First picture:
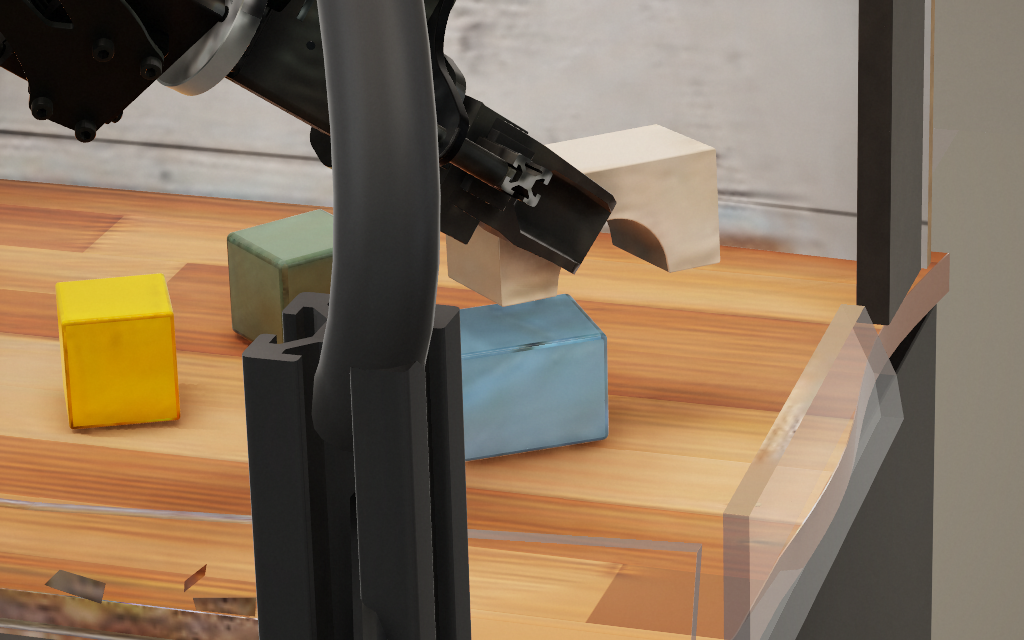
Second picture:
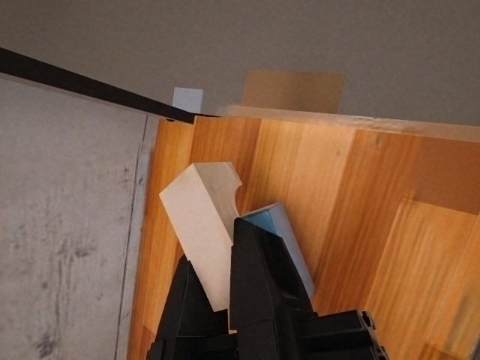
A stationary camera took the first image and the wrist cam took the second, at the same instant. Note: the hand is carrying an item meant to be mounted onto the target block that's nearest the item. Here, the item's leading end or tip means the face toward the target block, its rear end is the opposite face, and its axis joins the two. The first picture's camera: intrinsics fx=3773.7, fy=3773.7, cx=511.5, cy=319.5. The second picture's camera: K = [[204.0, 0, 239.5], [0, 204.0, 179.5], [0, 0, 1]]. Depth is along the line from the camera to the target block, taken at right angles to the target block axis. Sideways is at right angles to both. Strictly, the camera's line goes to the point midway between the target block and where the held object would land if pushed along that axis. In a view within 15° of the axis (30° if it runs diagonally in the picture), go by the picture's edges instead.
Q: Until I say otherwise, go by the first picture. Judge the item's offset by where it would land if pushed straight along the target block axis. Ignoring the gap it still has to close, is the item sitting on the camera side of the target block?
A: No
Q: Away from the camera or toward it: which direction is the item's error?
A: Away from the camera.
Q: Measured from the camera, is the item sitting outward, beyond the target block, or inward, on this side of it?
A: Outward
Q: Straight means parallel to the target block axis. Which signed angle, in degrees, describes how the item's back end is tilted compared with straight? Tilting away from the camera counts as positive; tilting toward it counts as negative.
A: +5°
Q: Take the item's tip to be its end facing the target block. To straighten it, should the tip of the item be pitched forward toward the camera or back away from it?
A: The tip should be pitched back away from the camera.
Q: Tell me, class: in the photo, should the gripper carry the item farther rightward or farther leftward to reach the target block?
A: It should carry it farther leftward.
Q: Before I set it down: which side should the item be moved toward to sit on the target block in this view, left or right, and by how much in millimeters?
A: Left, 28.1 millimeters
